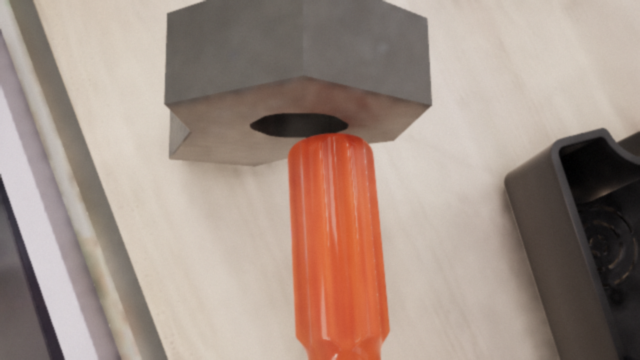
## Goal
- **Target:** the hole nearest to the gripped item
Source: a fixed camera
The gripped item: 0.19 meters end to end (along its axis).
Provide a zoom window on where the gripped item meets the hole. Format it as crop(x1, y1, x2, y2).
crop(140, 0, 500, 360)
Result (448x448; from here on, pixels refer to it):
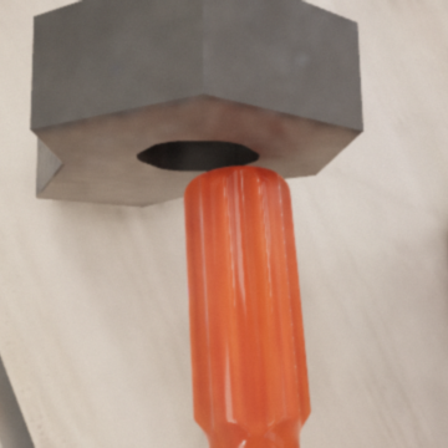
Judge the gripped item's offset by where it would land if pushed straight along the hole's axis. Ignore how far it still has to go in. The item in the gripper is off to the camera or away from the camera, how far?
Away from the camera, 2.5 mm.
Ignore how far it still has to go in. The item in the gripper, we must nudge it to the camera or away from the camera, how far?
To the camera, 2.5 mm.
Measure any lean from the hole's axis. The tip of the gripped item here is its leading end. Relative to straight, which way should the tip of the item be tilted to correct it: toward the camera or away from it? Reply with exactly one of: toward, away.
toward
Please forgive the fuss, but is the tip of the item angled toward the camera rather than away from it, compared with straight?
No
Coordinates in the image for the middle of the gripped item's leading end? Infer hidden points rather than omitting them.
[235, 178]
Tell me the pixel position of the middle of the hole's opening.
[198, 157]
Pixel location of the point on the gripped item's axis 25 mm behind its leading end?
[241, 267]
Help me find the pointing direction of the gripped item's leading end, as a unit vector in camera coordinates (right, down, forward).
[-0.06, -0.97, 0.24]
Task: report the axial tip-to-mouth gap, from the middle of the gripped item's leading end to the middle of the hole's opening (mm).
5.4
